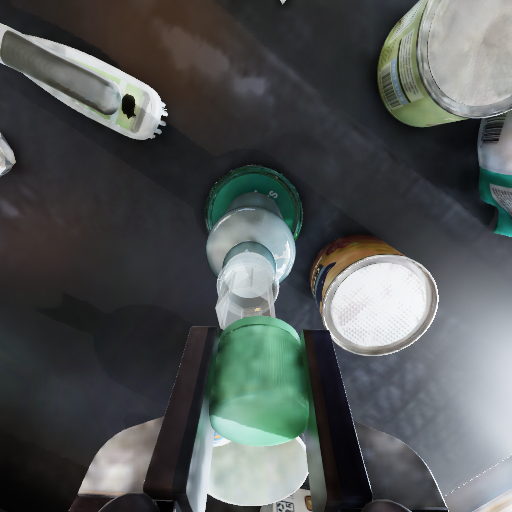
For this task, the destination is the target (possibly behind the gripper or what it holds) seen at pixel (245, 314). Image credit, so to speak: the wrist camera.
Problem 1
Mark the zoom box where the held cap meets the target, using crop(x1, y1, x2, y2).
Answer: crop(140, 250, 350, 460)
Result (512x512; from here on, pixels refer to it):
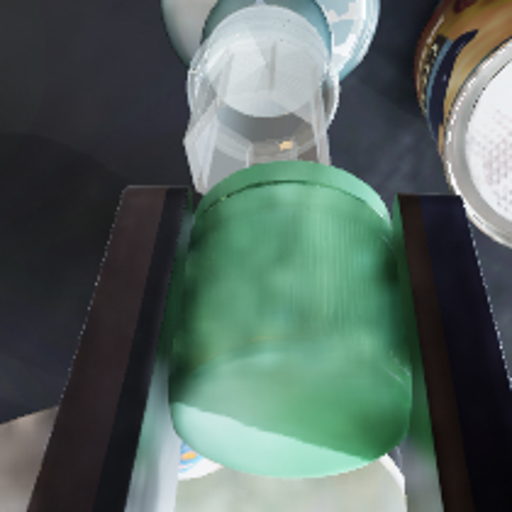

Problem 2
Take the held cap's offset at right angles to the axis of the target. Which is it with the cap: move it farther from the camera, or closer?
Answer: Move it closer to the camera, 4.3 mm.

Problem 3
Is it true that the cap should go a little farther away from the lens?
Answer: No

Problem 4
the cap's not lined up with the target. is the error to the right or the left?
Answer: to the right

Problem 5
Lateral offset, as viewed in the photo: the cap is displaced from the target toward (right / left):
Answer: Right

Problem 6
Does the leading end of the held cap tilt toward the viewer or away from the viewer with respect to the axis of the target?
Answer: Toward

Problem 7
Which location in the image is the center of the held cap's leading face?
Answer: [291, 233]

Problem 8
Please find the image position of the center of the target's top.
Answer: [257, 156]

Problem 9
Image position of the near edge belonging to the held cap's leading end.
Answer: [295, 158]

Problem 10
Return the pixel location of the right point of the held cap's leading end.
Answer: [390, 236]

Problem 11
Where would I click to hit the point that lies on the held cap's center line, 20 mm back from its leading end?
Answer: [290, 392]

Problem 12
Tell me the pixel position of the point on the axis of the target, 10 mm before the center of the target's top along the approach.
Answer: [254, 198]

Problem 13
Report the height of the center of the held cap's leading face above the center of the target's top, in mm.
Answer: 10.9 mm

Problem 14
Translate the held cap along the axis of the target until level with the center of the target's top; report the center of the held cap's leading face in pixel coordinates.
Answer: [291, 184]

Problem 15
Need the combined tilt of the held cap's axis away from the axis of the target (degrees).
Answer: 12°
